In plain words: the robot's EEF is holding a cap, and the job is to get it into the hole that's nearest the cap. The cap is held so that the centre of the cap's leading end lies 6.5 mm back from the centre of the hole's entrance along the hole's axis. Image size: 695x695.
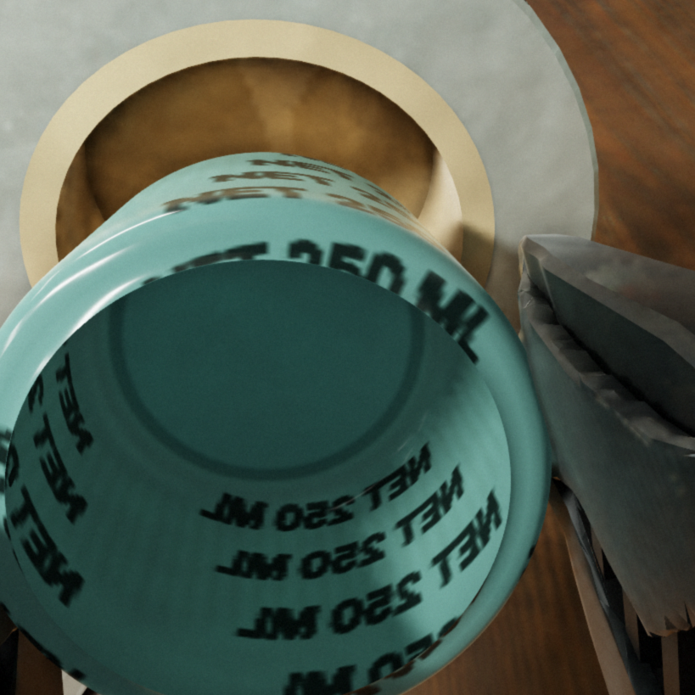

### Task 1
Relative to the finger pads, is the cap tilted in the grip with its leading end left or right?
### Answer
Left
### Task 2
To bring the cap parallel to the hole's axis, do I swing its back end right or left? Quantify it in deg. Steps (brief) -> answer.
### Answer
Leading end at (269, 339)
20 mm back along its center line: (267, 439)
If it were straight, that would be at (273, 516)
The difference has a component of 4.8 px left
At about 15.5 px/mm, that's 4.8 / 15.5 = 0.3 mm
Its back end leans asin(0.3 / 20) = 1° that way, so its leading end points right
Answer: 1 degree right
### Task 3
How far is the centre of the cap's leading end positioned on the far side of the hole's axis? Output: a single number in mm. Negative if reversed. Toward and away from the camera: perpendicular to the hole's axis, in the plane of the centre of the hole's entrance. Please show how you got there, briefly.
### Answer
Leading end at (269, 339), hole at (265, 254)
Gap along the axis ≈ 6.5 mm
Pushed straight in, it lands at (268, 296)
Its miss has a component of 42.7 px away from the camera
Scale that way ≈ 9.69 px/mm
Offset = 42.7 / 9.69 = 4.4 mm
Answer: 4.4
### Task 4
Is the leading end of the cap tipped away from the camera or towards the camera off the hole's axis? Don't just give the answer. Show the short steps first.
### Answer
If it were straight, the cap would be seen about 36° from end-on
It's seen about 19° from end-on
Its back end leans 36 - 19 = 17° towards the camera, so its leading end points away from the camera
Answer: Away
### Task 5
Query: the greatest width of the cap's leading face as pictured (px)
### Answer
373
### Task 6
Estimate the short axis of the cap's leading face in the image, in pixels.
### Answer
350
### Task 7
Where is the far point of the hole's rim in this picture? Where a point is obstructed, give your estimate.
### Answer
(269, 407)
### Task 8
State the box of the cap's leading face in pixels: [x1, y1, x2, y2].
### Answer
[78, 152, 451, 504]
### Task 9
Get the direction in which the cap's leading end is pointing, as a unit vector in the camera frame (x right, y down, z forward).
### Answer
[-0.12, -0.32, 0.94]
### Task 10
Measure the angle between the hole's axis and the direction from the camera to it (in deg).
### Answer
31
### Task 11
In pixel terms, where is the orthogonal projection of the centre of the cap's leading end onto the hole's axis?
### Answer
(266, 295)
